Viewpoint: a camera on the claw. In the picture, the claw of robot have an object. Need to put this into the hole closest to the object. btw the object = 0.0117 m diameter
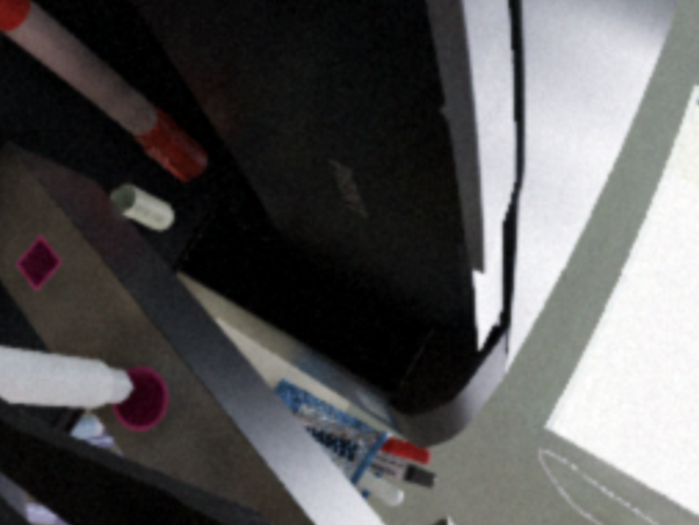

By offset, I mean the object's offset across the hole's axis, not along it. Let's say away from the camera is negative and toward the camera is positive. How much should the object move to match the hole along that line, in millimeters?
+3 mm
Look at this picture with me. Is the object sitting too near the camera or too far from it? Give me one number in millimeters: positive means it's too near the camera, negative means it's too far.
-3 mm
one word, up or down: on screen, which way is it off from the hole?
up
